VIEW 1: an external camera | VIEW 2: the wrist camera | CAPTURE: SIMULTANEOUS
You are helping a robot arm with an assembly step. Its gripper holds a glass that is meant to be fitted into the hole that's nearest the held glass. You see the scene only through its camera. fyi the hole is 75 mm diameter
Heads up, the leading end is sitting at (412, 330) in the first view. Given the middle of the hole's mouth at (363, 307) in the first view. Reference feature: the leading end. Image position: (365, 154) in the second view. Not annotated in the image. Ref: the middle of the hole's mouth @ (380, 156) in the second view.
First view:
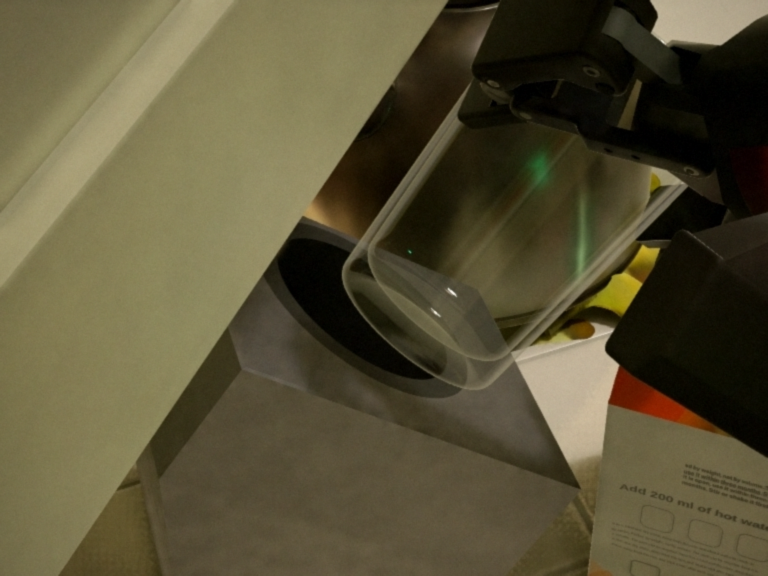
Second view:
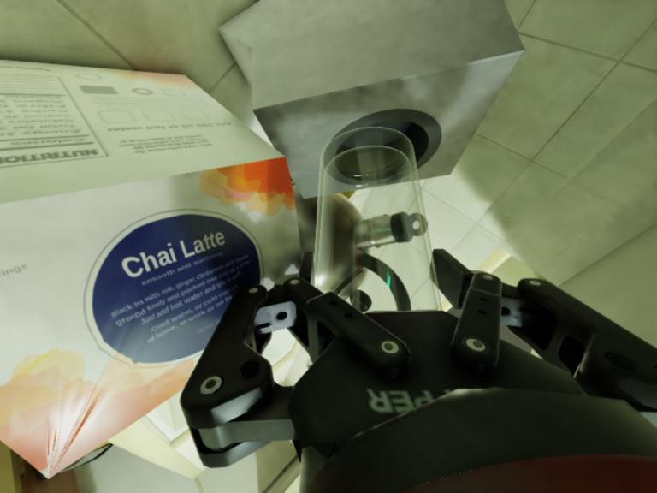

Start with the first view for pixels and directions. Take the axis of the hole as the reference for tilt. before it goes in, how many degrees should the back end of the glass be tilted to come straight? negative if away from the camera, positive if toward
+6°

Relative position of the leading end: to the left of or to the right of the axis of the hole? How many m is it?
0.019 m right

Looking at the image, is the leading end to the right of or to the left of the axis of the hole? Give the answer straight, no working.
Right

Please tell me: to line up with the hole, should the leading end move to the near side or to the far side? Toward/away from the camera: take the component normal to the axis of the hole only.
Far side

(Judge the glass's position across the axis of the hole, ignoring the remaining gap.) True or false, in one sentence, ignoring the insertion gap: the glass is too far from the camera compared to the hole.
False, it is not too far from the camera.
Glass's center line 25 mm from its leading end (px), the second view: (367, 185)
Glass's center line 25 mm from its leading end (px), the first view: (454, 278)
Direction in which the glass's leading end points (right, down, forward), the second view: [-0.02, -0.98, 0.19]
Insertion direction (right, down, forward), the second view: [-0.10, -0.96, 0.27]
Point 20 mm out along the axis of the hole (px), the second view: (383, 177)
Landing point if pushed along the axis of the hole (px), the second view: (364, 147)
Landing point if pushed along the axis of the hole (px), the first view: (401, 343)

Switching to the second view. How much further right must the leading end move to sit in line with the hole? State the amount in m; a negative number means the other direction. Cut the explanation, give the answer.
0.011

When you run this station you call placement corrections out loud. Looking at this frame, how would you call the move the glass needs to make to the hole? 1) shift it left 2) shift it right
2
